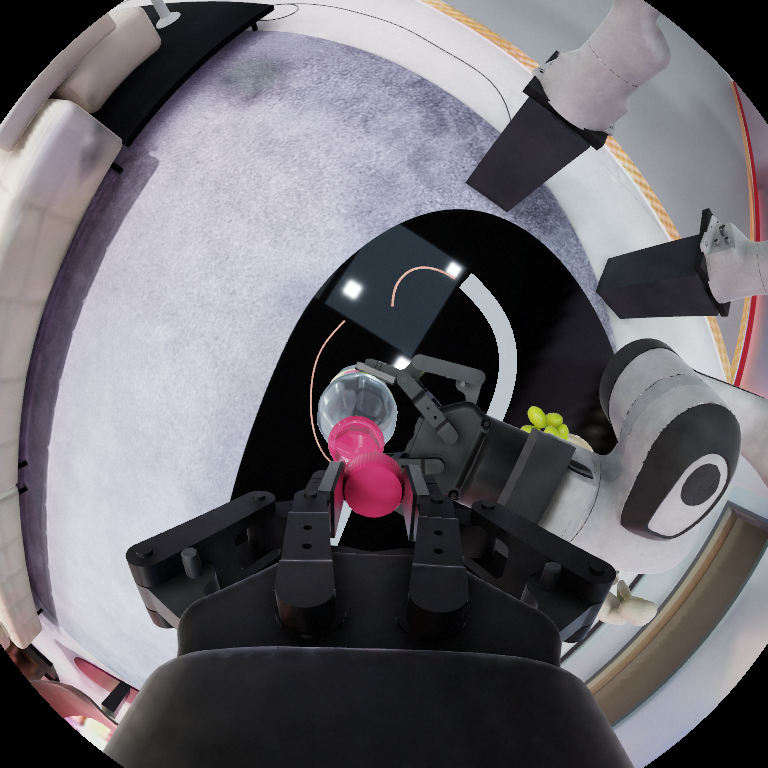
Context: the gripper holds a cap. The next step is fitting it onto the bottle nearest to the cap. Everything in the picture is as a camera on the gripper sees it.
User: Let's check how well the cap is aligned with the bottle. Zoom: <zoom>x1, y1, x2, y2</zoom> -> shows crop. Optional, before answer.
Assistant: <zoom>280, 370, 430, 520</zoom>
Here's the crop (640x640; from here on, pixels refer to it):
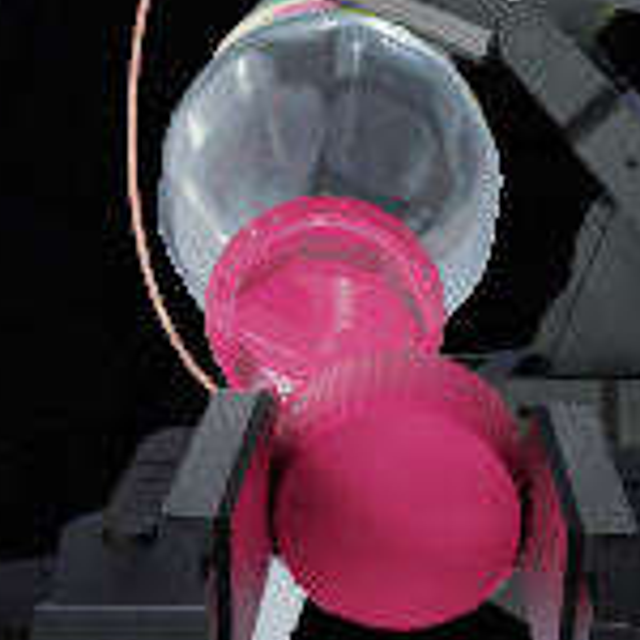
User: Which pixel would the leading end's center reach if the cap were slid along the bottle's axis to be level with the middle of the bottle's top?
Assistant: (398, 454)
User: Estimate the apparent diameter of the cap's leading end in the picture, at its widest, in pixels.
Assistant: 251
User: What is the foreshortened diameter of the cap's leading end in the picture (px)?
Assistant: 226
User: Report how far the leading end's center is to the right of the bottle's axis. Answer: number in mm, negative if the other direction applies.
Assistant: 8.2
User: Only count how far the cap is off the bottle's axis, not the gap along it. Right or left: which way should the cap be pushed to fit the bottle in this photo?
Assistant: It should be pushed to the left.
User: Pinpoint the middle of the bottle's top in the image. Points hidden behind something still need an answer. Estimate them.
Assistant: (324, 356)
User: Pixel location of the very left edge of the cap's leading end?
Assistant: (275, 471)
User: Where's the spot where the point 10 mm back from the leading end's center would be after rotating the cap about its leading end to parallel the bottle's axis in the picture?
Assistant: (404, 502)
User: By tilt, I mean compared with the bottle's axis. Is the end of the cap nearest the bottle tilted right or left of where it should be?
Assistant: right
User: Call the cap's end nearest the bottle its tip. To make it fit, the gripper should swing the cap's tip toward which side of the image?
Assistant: Left
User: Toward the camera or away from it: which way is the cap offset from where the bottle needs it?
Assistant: Away
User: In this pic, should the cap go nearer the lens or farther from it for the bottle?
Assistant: Nearer
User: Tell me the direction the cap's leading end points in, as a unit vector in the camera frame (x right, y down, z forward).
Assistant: [-0.01, -0.11, 0.99]
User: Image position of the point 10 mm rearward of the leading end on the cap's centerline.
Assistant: (398, 501)
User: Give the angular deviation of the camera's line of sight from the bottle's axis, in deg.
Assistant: 19.7
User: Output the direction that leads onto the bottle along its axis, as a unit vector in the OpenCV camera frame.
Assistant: [-0.08, -0.13, 0.99]
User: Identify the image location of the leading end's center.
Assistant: (400, 467)
